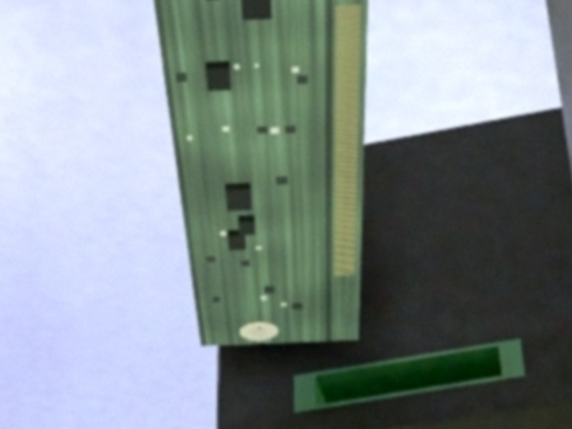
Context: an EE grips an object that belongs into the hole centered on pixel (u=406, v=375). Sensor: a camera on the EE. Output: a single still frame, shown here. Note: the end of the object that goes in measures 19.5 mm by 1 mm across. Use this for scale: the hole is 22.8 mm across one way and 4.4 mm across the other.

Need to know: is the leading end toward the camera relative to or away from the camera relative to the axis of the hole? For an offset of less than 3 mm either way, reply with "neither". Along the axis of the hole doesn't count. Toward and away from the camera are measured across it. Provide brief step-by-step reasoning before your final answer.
Leading end at (279, 339), hole at (406, 375)
Gap along the axis ≈ 3.6 mm
Pushed straight in, it lands at (286, 356)
Its miss has a component of 62.0 px away from the camera
Scale that way ≈ 6.52 px/mm
Offset = 62.0 / 6.52 = 9.5 mm
So: Away
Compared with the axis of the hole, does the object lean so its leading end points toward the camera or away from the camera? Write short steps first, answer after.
Leading end at (279, 339)
50 mm back along its center line: (267, 121)
If it were straight, that would be at (158, 56)
The difference has a component of 83.7 px toward the camera
At about 6.48 px/mm, that's 83.7 / 6.48 = 12.9 mm
Its back end leans asin(12.9 / 50) = 15° that way, so its leading end points away from the camera
So: Away
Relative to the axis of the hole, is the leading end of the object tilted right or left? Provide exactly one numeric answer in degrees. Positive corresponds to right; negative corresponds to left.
-9
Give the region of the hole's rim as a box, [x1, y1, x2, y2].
[314, 345, 502, 405]
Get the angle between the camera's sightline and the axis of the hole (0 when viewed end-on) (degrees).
37°
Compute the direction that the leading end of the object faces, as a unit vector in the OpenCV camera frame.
[0.05, 0.59, 0.81]
